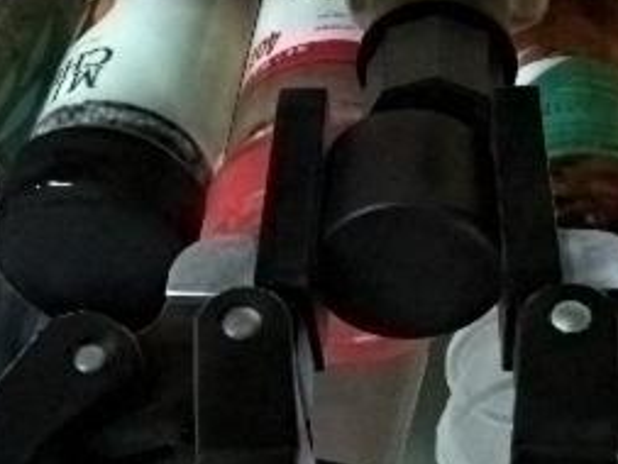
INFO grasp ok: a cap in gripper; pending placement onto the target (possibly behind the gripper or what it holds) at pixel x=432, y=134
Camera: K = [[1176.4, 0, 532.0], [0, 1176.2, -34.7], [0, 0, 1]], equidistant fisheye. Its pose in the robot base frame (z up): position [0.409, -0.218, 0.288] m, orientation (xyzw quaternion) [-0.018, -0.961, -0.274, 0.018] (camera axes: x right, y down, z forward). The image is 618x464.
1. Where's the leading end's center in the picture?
(410, 178)
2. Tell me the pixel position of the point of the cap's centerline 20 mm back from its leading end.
(410, 275)
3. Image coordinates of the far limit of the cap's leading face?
(407, 242)
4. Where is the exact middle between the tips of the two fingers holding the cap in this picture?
(410, 131)
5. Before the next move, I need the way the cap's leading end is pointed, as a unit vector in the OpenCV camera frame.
[-0.08, -0.51, 0.86]
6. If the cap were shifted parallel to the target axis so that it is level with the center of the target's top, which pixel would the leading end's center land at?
(411, 153)
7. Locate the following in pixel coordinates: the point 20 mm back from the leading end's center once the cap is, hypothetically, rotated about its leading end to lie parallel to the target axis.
(404, 277)
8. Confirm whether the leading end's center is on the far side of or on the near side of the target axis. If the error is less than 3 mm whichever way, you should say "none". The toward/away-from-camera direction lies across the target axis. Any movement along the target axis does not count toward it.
far side
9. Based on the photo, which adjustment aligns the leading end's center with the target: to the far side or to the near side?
near side
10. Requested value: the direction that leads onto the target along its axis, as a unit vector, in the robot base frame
[0.00, 0.00, -1.00]
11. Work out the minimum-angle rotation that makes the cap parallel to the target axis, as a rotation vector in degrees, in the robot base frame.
[-1, 2, 0]
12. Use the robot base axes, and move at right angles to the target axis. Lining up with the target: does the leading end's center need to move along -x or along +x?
-x
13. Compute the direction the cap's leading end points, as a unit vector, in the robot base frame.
[0.04, 0.02, -1.00]
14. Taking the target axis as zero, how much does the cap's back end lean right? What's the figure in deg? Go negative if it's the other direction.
2
